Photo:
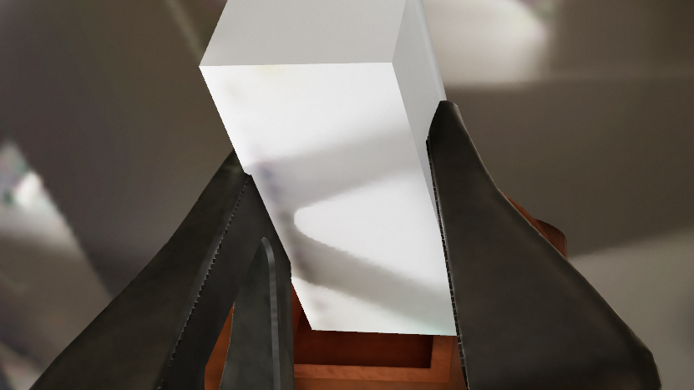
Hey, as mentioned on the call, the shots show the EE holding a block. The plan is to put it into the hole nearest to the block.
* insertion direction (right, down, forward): [0.12, 0.68, 0.72]
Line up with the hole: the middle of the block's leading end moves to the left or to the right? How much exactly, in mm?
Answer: 9.4 mm left
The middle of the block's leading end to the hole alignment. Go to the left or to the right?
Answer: left
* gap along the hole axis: 1.9 mm
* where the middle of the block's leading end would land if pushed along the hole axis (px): (400, 287)
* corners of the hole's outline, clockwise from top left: (290, 259), (441, 261), (430, 368), (265, 363)
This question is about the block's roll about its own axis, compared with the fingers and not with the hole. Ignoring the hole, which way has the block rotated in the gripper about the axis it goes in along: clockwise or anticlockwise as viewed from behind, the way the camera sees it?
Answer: clockwise
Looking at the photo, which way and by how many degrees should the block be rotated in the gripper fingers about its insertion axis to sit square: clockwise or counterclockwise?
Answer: counterclockwise, 12°
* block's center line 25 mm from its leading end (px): (378, 197)
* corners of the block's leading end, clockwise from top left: (335, 232), (481, 235), (469, 336), (312, 329)
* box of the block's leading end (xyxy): [312, 232, 481, 336]
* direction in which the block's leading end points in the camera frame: [0.15, 0.69, 0.71]
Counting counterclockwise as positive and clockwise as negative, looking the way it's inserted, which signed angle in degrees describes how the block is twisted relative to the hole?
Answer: -2°
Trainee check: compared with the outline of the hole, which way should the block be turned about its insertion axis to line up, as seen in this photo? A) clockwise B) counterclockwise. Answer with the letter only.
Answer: B
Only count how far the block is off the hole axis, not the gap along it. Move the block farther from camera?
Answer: No
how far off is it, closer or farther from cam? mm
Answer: farther, 3.1 mm
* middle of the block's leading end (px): (398, 281)
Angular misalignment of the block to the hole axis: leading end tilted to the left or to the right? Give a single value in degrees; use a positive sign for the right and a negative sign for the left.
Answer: 1
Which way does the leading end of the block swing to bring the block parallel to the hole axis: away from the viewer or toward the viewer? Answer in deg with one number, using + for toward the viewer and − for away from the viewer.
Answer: -1
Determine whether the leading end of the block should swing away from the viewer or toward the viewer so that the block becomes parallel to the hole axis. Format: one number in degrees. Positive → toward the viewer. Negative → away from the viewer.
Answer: -1
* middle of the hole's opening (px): (356, 310)
